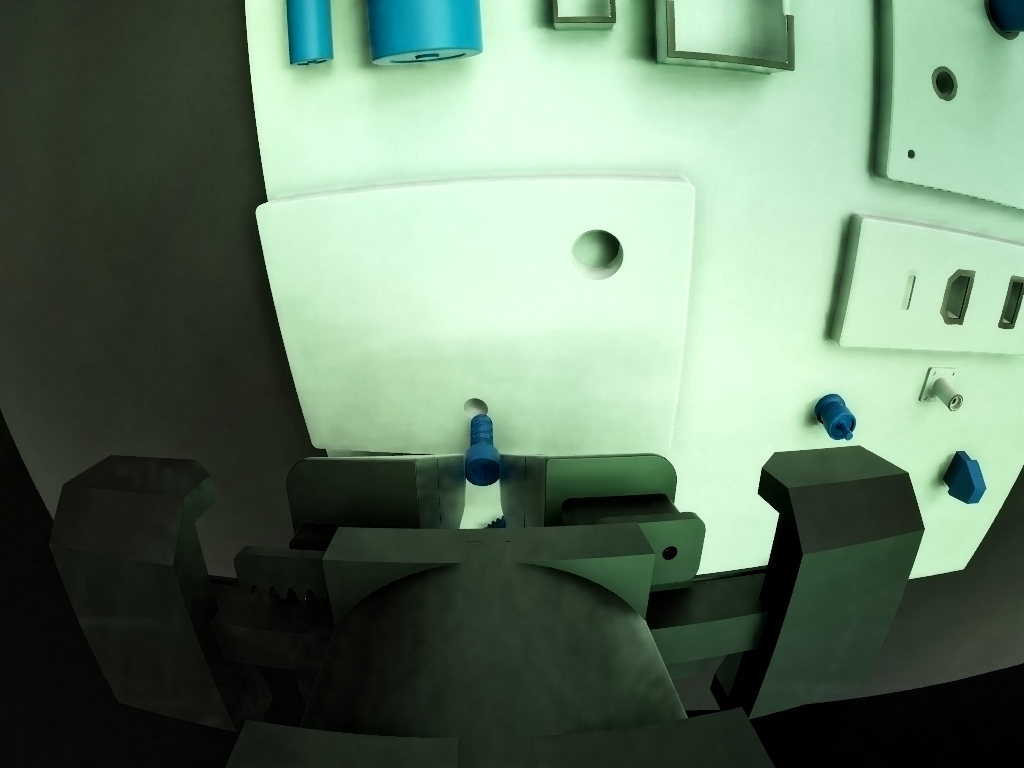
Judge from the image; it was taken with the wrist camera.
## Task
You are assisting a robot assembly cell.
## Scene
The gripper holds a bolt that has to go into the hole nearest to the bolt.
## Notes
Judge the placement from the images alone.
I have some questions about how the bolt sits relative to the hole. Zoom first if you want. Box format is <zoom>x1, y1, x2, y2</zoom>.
<zoom>440, 380, 540, 480</zoom>
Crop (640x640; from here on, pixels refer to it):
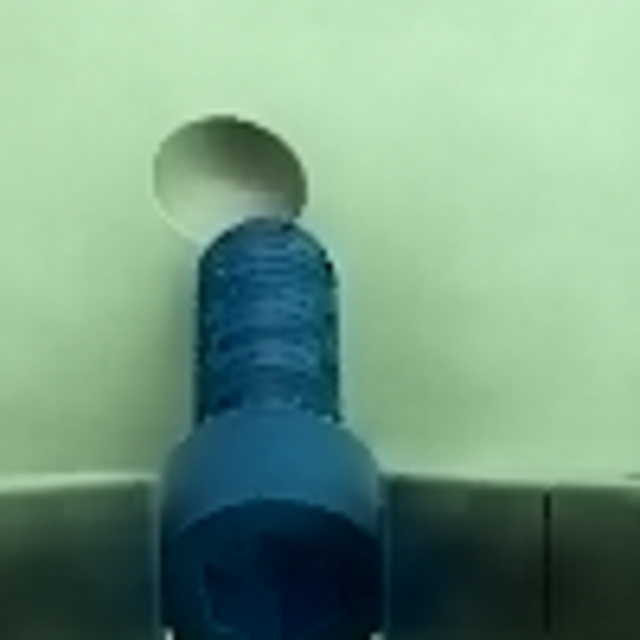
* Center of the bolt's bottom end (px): [266, 275]
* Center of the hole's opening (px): [228, 185]

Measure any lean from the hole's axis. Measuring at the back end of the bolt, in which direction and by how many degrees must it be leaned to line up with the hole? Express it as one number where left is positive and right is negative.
+10°
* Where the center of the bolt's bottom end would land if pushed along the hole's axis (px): [273, 251]

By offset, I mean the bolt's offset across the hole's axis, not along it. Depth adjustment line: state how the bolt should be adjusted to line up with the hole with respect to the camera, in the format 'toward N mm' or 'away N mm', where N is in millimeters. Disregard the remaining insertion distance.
toward 4 mm

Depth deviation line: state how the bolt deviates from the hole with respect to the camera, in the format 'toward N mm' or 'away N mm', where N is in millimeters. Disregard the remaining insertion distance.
away 4 mm
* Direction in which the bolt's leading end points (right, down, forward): [-0.06, -0.51, 0.86]
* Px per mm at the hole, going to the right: 17.0
